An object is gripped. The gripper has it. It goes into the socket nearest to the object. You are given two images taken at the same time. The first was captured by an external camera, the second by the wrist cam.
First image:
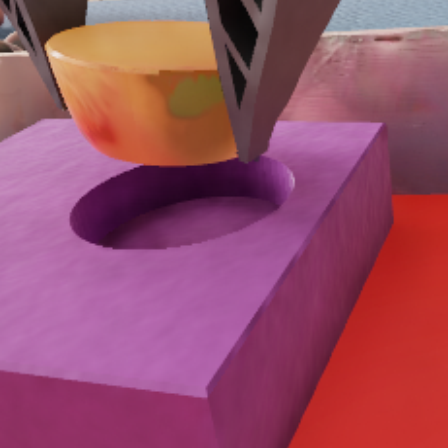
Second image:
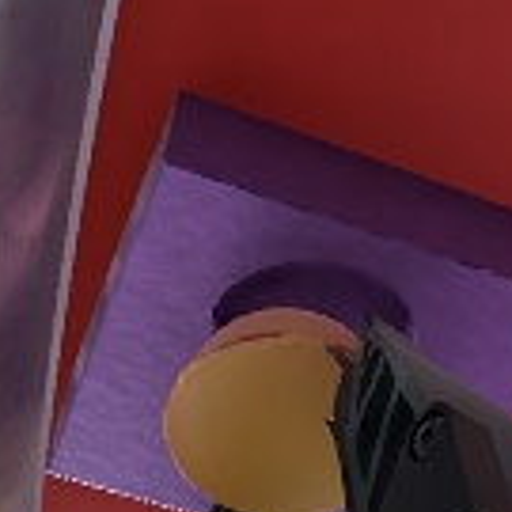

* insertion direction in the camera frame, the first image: [0.09, 0.91, 0.42]
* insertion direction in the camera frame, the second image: [-0.05, -0.55, 0.83]
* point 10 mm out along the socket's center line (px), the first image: [173, 141]
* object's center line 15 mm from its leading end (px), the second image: [283, 429]
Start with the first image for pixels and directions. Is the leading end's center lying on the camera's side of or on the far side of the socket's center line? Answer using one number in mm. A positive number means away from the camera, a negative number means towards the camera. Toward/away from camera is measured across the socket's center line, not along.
4
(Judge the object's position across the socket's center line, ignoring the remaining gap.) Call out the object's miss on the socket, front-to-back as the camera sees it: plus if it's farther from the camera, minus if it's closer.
+4 mm
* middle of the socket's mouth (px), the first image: [184, 194]
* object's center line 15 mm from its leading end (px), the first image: [174, 51]
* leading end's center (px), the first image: [177, 136]
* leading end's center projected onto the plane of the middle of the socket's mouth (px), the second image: [287, 342]
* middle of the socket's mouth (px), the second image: [311, 342]
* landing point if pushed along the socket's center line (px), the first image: [186, 184]
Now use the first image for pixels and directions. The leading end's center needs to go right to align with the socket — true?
no
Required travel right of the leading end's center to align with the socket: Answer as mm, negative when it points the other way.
-1
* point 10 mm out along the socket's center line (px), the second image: [311, 380]
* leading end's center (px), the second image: [287, 377]
